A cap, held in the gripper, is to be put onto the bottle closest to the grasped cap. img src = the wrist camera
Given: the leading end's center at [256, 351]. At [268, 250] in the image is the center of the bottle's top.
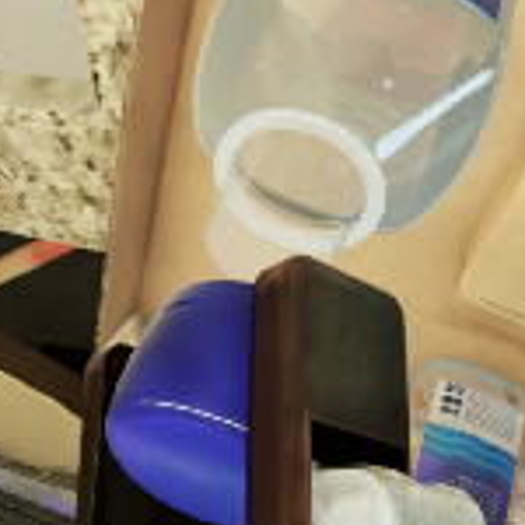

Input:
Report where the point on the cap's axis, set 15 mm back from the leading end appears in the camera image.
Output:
[220, 433]
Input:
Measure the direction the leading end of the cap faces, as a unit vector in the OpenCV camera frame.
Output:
[0.32, -0.70, 0.64]
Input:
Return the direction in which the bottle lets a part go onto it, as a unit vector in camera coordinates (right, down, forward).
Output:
[0.32, -0.69, 0.65]
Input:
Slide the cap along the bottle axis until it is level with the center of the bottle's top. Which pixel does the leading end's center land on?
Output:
[306, 235]
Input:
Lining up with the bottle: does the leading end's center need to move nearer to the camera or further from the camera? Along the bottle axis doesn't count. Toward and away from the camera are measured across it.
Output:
Further
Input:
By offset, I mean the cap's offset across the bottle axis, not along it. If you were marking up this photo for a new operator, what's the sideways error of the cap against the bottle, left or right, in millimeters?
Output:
Right, 5 mm
